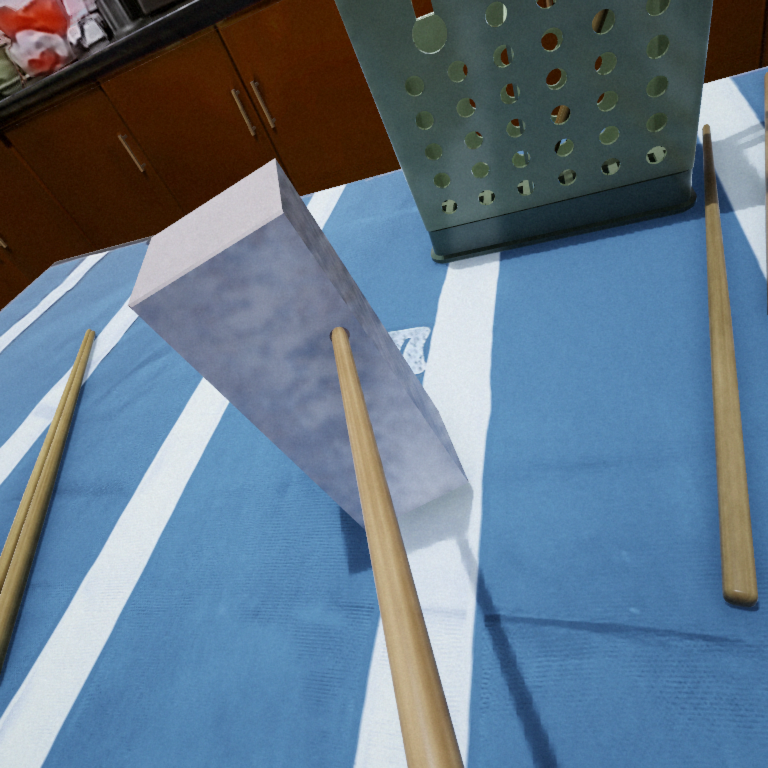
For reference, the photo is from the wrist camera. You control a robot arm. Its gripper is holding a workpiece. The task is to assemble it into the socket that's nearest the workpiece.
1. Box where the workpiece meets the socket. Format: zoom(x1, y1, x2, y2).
zoom(280, 270, 440, 430)
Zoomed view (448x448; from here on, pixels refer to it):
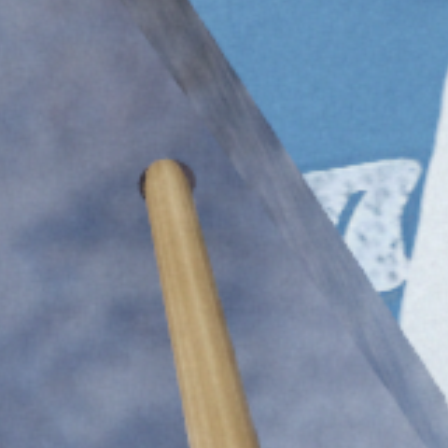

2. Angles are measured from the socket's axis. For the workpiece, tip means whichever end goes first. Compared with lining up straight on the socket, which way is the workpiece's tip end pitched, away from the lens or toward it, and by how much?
Away from the lens, 3.7°

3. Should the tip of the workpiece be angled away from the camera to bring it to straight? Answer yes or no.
no

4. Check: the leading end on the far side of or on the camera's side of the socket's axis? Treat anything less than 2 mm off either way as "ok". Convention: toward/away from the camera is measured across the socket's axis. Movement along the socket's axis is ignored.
Camera's side

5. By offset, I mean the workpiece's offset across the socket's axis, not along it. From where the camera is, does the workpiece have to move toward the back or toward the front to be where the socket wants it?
back
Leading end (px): (163,171)
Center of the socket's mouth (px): (167,183)
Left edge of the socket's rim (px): (139,190)
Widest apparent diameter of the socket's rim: 58 px
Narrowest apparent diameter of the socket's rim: 48 px
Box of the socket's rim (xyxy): [138, 159, 195, 207]
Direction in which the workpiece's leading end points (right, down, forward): [-0.18, -0.57, 0.80]
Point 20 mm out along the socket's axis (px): (201,323)
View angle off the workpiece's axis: 29.8°
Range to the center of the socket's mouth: 12.9 cm
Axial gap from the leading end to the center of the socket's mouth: 2.8 mm
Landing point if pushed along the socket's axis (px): (159,154)
